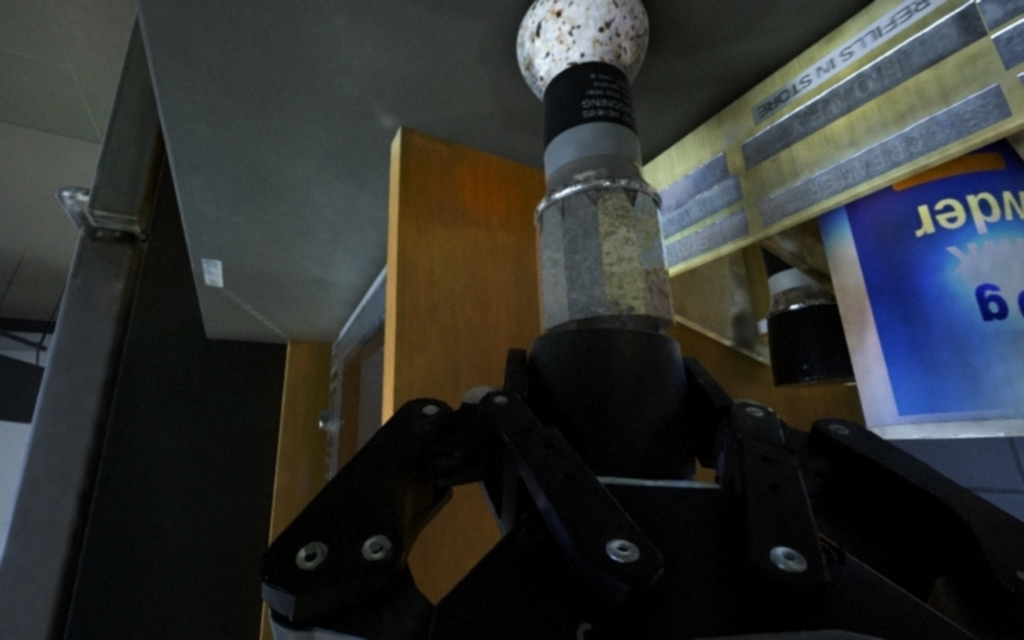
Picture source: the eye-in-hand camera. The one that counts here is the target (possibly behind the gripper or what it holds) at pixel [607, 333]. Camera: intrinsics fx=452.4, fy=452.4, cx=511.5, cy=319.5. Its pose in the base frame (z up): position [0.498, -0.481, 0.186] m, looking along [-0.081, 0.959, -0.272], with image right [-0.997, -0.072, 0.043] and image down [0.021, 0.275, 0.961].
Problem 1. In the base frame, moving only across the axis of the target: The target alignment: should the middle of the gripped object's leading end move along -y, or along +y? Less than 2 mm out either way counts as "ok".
+y

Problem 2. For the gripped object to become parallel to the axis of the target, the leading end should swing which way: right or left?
left

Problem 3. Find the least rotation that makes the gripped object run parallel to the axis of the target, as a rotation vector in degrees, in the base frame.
[2, -5, 0]

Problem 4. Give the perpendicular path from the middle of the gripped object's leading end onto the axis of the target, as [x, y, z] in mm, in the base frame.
[-4.7, 9.0, 0.0]

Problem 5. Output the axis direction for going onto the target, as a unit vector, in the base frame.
[0.00, 0.00, -1.00]

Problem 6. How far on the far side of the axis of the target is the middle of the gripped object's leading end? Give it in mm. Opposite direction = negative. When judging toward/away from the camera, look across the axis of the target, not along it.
-9.9

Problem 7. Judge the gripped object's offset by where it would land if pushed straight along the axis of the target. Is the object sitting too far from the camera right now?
No

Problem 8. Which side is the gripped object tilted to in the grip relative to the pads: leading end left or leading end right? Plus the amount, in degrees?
0°

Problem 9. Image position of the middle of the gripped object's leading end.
[602, 344]

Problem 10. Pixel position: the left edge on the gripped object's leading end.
[531, 343]

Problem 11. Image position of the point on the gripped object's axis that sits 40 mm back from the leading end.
[603, 461]

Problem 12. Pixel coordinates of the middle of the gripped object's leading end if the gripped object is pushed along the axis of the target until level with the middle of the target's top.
[601, 327]
